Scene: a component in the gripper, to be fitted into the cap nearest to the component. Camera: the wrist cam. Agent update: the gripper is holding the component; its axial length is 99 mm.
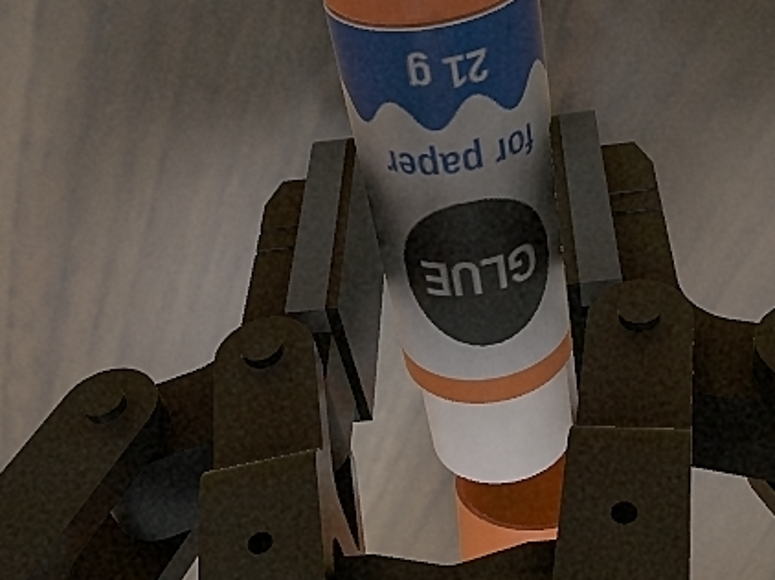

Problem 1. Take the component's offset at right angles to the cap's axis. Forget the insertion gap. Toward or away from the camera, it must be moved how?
Away from the camera

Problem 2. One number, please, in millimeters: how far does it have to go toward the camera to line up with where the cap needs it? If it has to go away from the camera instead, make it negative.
-2.8 mm

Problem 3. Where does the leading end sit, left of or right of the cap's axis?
Left

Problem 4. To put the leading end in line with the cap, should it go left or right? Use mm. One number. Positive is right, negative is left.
4.8

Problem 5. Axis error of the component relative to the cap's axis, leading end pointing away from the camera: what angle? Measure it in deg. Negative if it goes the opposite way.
9

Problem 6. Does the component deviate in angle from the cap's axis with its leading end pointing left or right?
Right

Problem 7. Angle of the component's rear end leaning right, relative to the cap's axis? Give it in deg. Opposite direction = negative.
-5

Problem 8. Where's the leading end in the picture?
[502, 431]

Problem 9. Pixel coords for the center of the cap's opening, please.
[530, 479]

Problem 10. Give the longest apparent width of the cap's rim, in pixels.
135

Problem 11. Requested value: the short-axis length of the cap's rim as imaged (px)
85

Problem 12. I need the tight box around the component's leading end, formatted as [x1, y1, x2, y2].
[433, 383, 572, 483]

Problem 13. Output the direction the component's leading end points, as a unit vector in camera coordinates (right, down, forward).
[0.13, 0.76, 0.63]

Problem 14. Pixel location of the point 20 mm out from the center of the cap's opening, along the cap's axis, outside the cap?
[528, 390]

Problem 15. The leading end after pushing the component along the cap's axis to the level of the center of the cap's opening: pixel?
[504, 490]

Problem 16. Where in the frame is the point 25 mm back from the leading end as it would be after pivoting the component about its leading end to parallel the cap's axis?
[498, 308]
